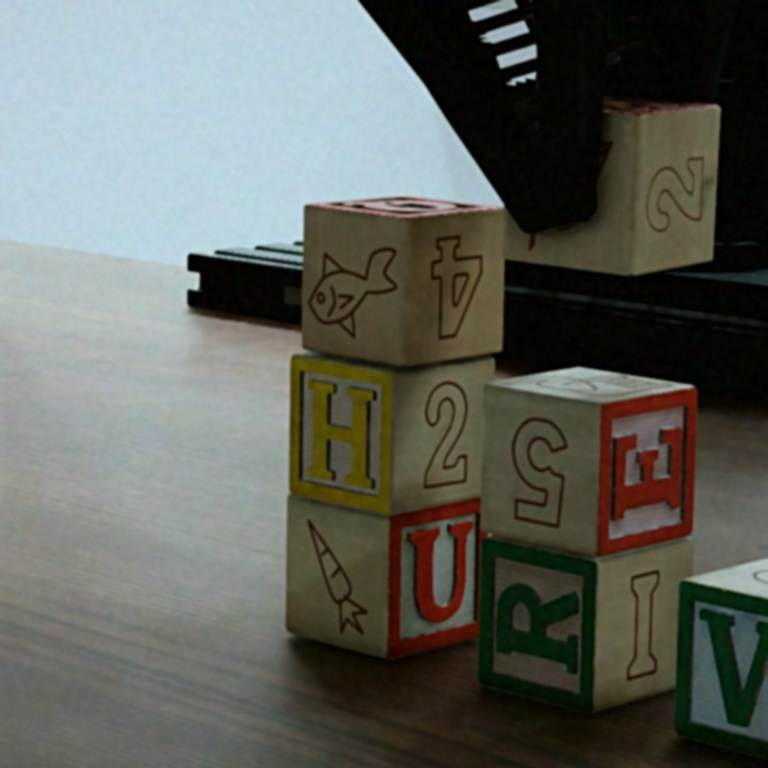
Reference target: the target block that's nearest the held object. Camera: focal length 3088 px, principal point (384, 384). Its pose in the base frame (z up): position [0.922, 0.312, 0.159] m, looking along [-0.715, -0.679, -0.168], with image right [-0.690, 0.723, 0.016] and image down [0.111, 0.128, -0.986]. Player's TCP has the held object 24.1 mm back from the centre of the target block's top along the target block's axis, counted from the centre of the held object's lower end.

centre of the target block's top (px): (590, 383)
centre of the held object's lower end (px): (607, 260)
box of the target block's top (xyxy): [480, 365, 700, 402]
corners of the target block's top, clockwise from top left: (480, 382), (579, 365), (700, 385), (602, 402)
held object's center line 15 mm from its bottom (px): (611, 182)
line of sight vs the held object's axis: 81.9 degrees
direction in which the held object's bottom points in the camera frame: [-0.03, 0.98, 0.18]
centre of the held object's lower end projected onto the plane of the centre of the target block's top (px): (603, 385)
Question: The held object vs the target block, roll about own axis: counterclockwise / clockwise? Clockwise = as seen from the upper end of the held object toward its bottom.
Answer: counterclockwise
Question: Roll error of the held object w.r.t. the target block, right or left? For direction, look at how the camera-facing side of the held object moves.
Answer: right
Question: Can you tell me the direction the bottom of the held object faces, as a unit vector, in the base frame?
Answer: [0.00, -0.02, -1.00]
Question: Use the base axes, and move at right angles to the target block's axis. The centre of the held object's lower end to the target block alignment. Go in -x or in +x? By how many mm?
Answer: 0.2 mm +x
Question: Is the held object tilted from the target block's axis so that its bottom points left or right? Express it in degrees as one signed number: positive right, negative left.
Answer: -1.0
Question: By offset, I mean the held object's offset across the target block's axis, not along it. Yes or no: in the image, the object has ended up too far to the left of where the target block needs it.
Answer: No
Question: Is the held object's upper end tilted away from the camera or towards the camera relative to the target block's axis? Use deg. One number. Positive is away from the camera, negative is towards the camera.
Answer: -0.8
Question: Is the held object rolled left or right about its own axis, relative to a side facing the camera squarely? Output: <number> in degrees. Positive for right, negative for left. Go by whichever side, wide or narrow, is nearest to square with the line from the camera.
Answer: -32.1
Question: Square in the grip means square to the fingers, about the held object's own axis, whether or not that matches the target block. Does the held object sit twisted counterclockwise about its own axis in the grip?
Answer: yes
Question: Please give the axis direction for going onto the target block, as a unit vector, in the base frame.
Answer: [0.00, 0.00, -1.00]
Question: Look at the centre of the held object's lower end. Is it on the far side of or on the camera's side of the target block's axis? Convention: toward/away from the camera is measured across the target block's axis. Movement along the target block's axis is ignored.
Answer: camera's side
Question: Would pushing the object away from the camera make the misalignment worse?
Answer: No
